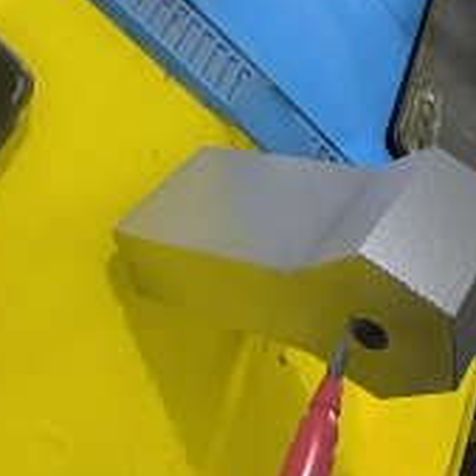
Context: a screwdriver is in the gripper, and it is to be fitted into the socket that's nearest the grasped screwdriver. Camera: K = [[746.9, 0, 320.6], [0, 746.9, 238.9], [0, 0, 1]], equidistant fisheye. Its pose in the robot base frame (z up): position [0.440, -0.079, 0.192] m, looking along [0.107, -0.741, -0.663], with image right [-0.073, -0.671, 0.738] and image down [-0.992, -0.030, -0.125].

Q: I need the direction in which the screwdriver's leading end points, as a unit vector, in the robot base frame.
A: [0.75, -0.64, -0.17]
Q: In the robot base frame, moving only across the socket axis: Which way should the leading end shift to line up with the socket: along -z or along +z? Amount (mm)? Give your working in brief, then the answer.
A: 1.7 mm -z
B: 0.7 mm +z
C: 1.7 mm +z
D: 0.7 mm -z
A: Move right ≈ 6.1 mm, along [-0.62, -0.49, 0.61]
Move to the far side ≈ 6.8 mm, along [-0.48, -0.38, -0.79]
z: 6.1 × 0.61 + 6.8 × -0.79 = -1.7 mm
Final answer: A
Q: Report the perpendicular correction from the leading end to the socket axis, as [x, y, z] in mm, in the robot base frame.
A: [-7.0, -5.6, -1.7]
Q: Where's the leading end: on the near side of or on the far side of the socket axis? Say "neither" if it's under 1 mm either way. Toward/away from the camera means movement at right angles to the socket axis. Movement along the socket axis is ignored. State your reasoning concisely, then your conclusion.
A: Leading end at [352, 313], socket at [369, 334]
Gap along the axis ≈ 2.6 mm
Pushed straight in, it lands at [357, 305]
Its miss has a component of 17.4 px to the near side
Scale that way ≈ 2.53 px/mm
Offset = 17.4 / 2.53 = 6.9 mm
Final answer: Near side
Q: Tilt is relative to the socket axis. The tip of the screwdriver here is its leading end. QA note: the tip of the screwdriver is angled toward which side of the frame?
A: Left
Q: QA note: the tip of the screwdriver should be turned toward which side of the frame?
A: Right
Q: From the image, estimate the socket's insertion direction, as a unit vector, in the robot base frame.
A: [0.63, -0.78, 0.00]
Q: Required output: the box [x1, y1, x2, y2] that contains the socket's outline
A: [349, 318, 389, 350]
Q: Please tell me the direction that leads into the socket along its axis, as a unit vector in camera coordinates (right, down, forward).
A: [0.48, -0.60, 0.64]
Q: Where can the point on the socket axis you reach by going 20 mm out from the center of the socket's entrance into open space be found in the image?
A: [329, 394]
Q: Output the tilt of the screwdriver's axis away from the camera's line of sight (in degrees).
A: 53°
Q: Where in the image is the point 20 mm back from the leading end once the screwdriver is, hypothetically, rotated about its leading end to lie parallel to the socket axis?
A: [310, 373]
